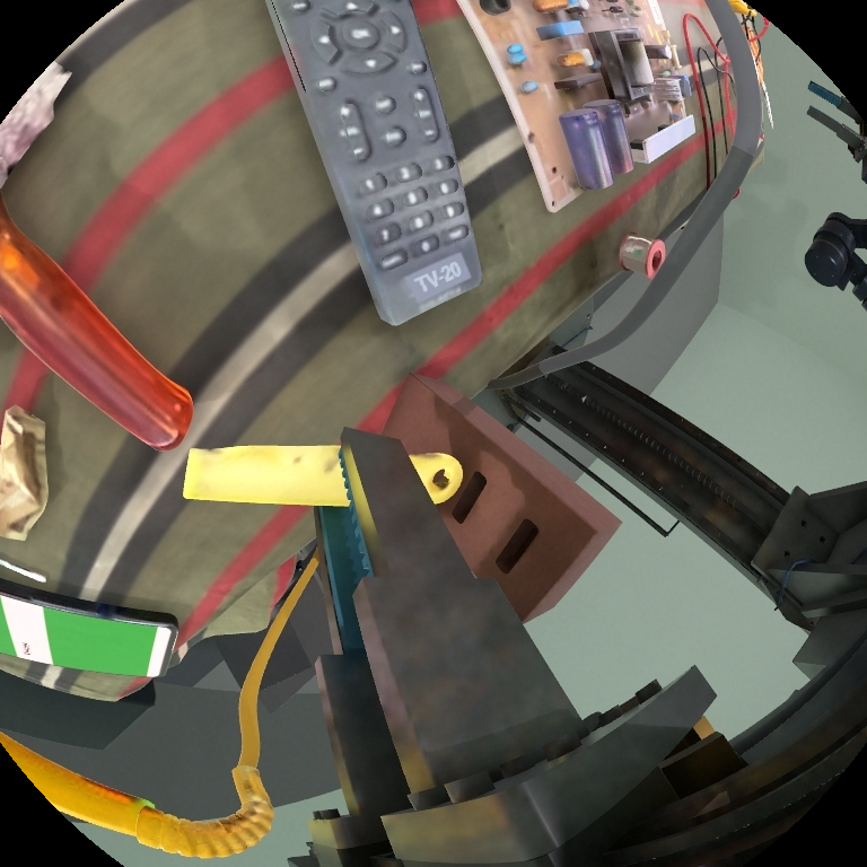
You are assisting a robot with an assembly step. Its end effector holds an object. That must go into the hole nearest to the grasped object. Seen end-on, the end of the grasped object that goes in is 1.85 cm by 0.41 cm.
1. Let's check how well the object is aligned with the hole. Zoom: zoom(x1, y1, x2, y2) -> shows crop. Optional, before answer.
zoom(340, 360, 600, 620)
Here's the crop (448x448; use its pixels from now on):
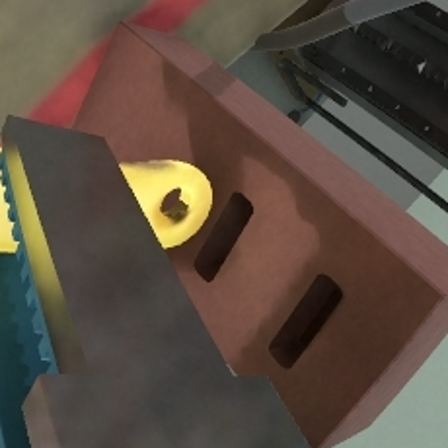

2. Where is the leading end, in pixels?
(206, 206)

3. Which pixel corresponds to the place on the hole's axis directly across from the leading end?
(206, 238)

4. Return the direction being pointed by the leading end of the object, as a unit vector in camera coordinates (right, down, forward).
[0.78, 0.08, 0.62]

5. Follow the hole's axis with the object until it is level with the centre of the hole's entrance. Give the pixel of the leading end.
(221, 207)

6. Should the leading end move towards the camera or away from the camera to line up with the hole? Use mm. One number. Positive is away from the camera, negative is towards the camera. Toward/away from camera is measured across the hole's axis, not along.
0

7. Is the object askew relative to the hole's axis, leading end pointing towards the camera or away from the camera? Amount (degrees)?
towards, 5°

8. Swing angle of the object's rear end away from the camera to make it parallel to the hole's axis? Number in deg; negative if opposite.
-5

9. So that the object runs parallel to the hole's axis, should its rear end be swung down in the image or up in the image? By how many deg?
up, 1°

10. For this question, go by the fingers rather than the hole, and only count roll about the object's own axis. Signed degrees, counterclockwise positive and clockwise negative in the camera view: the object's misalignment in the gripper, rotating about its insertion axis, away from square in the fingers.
13°

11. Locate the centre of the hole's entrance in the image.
(222, 238)

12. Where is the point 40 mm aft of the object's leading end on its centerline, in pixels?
(30, 204)

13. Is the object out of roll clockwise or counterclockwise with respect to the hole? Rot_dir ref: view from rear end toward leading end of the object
counterclockwise
